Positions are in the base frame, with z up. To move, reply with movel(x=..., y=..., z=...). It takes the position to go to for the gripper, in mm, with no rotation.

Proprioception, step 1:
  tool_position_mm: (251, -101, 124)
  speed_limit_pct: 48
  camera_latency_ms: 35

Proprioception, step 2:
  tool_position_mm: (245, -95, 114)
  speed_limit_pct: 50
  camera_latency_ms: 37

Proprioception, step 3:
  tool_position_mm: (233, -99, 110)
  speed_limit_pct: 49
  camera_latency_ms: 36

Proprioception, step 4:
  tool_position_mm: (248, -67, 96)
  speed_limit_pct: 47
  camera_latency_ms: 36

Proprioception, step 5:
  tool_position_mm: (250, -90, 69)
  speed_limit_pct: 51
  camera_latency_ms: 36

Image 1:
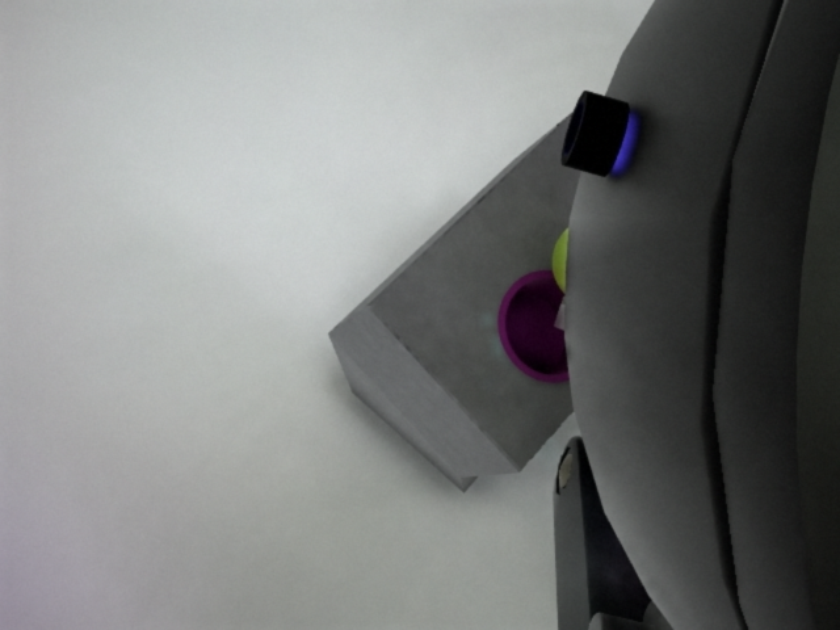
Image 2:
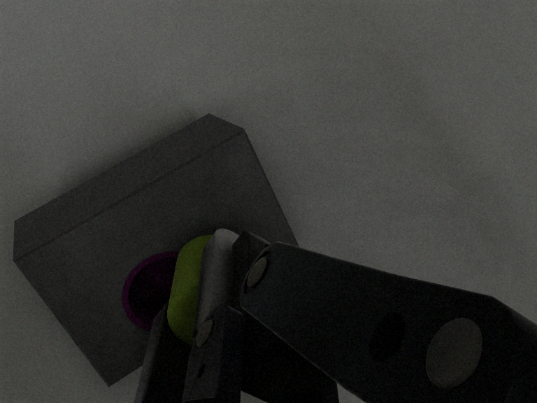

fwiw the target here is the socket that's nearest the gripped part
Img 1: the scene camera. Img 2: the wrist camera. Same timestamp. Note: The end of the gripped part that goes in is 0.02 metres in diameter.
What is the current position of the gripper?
(250, -90, 69)
